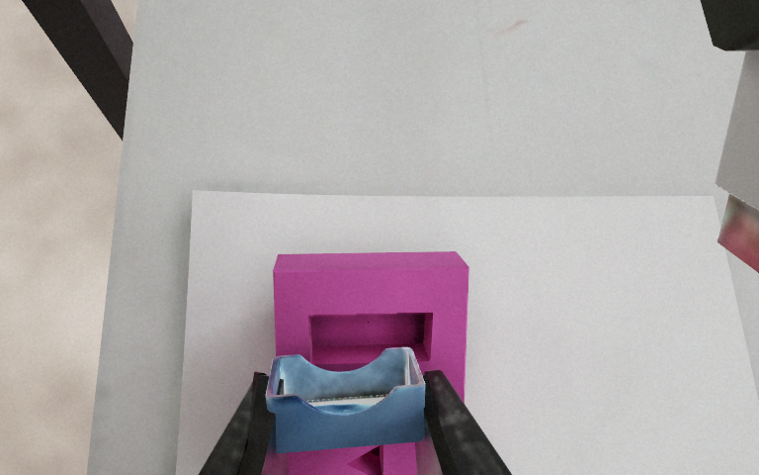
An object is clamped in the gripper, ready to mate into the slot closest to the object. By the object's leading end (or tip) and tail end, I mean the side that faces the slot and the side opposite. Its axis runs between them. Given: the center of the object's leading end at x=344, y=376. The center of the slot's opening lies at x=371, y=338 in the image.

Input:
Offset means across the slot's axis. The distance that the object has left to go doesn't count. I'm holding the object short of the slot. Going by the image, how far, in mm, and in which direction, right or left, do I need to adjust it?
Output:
5.7 mm, right
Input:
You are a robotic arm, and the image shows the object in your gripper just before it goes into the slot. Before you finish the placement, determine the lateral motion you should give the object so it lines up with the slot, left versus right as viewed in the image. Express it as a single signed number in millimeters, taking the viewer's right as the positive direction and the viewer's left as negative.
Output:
+5.7 mm
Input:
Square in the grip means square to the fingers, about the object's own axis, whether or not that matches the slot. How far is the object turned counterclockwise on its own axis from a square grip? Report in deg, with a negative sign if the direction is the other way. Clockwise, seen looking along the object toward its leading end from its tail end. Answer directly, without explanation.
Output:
1
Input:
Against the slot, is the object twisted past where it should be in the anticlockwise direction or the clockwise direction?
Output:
anticlockwise
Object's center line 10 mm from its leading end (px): x=346, y=403
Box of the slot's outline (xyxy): [308, 312, 433, 364]
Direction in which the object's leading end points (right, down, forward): [-0.09, -0.21, 0.97]
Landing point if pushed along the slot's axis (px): x=342, y=339
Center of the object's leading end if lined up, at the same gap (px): x=377, y=375
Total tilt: 1°
